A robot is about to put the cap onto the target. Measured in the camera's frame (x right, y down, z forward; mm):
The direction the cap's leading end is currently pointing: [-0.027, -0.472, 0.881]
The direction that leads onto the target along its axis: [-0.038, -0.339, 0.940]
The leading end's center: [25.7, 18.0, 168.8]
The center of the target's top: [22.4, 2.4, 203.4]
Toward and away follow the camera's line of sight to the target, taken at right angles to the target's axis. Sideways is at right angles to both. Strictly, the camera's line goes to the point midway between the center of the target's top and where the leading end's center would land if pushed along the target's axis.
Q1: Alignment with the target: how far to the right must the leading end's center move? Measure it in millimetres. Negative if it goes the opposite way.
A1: -0.6
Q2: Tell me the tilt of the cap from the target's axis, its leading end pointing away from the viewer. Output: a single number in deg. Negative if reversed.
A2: -7
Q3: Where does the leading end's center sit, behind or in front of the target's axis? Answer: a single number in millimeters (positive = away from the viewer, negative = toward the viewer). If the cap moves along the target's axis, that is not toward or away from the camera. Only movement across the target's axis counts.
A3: 3.5
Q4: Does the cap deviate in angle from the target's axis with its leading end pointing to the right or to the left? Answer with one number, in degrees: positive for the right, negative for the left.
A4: 4
